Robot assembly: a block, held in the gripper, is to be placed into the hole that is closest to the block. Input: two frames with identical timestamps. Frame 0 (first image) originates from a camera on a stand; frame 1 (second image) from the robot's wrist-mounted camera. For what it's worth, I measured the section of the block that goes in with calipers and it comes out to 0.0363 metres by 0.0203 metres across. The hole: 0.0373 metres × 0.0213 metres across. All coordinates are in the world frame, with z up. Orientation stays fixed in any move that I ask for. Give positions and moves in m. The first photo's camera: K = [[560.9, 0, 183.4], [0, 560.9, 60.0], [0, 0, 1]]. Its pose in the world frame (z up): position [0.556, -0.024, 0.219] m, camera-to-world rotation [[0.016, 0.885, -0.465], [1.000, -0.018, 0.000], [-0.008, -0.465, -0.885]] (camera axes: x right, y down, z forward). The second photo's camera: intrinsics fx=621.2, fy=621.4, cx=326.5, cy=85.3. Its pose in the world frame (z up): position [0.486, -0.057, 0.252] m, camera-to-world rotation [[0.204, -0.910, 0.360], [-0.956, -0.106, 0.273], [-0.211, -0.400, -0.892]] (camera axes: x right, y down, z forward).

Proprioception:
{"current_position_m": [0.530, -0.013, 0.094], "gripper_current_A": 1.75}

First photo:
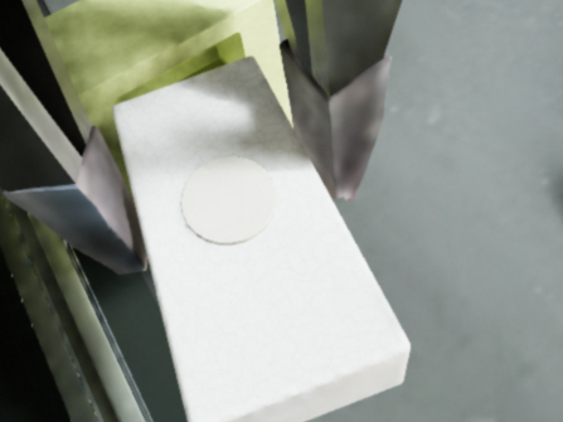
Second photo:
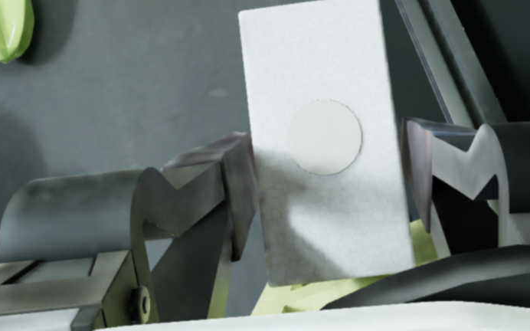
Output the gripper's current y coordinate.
-0.013 m
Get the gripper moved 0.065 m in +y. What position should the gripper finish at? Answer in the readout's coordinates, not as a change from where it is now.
[0.530, 0.052, 0.094]
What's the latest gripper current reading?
1.75 A
